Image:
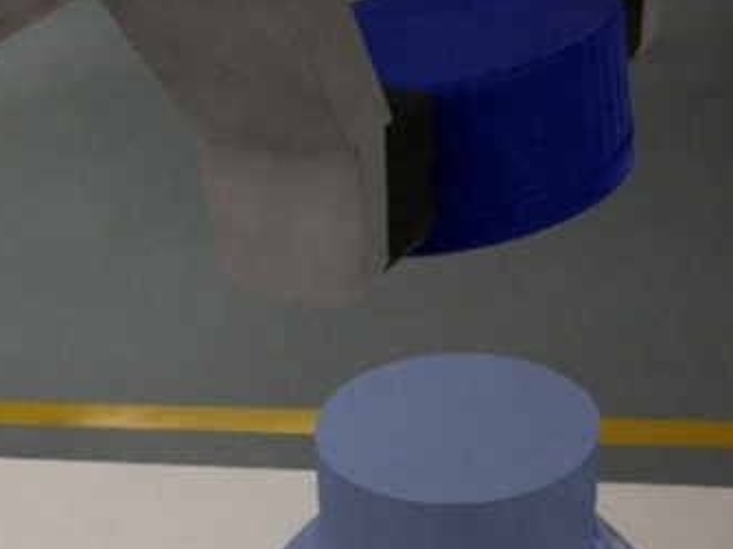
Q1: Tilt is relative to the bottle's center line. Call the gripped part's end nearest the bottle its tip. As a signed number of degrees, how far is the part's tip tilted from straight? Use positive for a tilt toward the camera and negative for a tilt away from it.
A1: +3°
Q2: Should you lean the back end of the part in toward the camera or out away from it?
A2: toward
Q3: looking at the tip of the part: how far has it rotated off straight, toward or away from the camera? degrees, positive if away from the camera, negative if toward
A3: -3°
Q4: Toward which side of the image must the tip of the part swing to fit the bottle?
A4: Left
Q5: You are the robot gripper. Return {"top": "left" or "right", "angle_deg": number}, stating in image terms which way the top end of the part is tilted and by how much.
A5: {"top": "left", "angle_deg": 7}
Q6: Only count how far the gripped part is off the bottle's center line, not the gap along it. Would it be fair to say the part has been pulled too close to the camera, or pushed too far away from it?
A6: pushed
